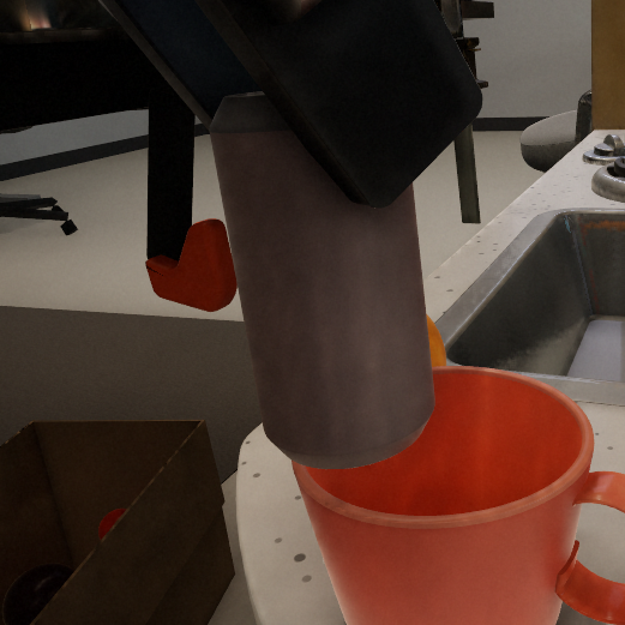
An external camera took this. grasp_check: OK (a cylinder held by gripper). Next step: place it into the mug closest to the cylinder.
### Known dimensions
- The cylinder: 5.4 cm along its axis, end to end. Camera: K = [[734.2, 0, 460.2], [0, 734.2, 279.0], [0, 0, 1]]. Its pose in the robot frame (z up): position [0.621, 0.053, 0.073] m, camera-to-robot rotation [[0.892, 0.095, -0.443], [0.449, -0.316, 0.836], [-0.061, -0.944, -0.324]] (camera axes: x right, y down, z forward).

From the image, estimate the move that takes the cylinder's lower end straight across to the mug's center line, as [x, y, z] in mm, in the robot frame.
[2.6, 24.2, 0.0]
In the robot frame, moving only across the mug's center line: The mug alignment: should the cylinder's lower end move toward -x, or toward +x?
+x
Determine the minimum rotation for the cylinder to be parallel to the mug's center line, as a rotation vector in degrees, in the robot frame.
[1, 2, 0]
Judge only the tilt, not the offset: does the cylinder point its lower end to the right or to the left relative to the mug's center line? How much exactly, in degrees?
Right, 1°
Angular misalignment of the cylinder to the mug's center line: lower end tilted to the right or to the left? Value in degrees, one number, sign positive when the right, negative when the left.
1
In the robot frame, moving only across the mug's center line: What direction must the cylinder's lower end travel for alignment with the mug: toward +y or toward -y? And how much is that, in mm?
+y, 24.2 mm
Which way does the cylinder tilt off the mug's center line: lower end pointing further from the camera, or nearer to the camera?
Nearer
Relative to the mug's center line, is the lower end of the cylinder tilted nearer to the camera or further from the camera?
Nearer
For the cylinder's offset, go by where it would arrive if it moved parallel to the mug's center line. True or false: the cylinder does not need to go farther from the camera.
False
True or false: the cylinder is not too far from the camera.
True
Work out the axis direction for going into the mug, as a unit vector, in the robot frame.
[0.00, 0.00, -1.00]
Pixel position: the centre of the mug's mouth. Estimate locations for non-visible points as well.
(442, 430)
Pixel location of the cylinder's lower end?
(353, 431)
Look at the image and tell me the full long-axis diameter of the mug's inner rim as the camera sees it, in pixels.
279 px
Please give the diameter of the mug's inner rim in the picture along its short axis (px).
146 px
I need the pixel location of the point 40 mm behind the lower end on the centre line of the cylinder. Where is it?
(319, 188)
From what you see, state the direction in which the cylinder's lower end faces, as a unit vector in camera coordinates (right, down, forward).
[0.08, 0.95, 0.29]
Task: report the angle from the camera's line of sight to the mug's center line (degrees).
60°
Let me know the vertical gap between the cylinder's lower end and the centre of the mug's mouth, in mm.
12.8 mm
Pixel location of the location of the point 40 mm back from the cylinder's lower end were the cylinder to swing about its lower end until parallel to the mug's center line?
(323, 189)
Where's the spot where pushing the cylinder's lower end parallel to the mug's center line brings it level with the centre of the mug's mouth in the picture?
(361, 498)
